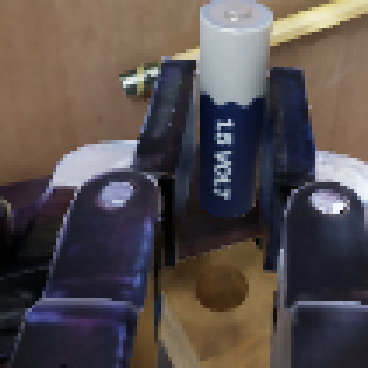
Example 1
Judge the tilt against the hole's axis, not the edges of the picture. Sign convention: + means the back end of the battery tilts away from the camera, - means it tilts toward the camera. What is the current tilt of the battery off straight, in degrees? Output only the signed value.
+2.3
